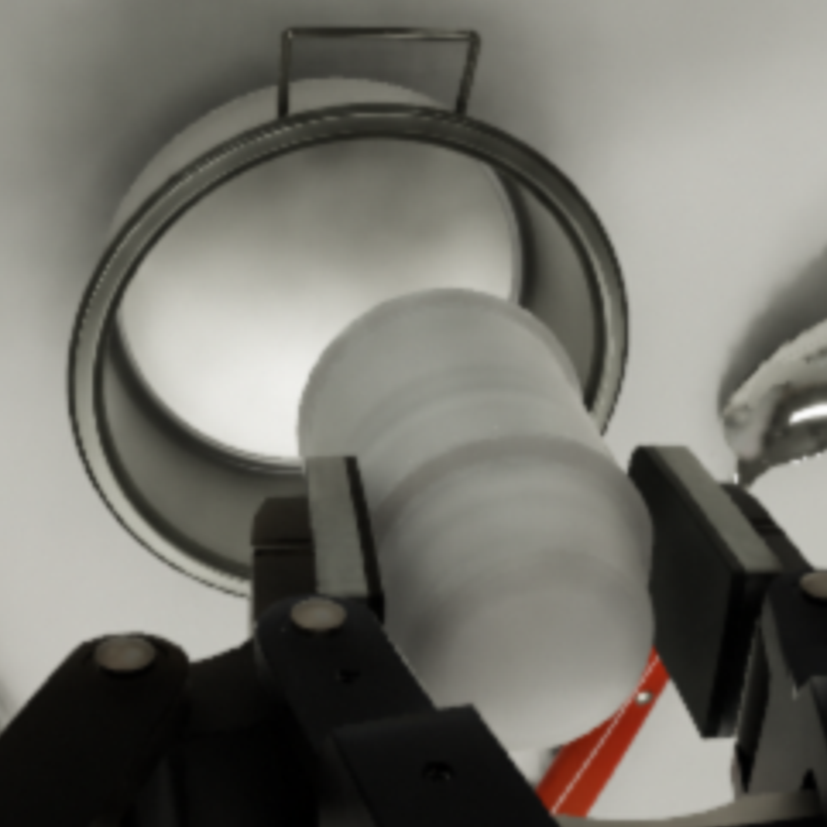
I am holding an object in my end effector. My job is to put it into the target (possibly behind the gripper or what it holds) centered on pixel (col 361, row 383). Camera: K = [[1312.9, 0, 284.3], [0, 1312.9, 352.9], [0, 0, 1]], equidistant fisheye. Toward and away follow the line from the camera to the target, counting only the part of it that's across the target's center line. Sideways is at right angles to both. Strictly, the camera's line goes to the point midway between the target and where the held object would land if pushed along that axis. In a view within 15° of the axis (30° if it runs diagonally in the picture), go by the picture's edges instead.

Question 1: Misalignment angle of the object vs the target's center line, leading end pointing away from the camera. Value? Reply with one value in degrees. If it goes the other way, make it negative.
11
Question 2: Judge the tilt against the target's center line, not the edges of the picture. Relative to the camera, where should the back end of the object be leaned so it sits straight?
Away from the camera
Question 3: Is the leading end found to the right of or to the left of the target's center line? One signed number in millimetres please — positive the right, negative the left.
9.2
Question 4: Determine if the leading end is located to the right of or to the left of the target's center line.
Right
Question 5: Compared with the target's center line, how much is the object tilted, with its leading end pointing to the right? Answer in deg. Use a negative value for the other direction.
1
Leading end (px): (440, 425)
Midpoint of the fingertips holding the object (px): (487, 516)
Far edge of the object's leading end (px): (487, 540)
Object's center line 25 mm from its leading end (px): (469, 493)
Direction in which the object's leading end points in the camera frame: [-0.06, -0.34, 0.94]
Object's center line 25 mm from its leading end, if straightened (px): (482, 517)
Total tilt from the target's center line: 11 degrees
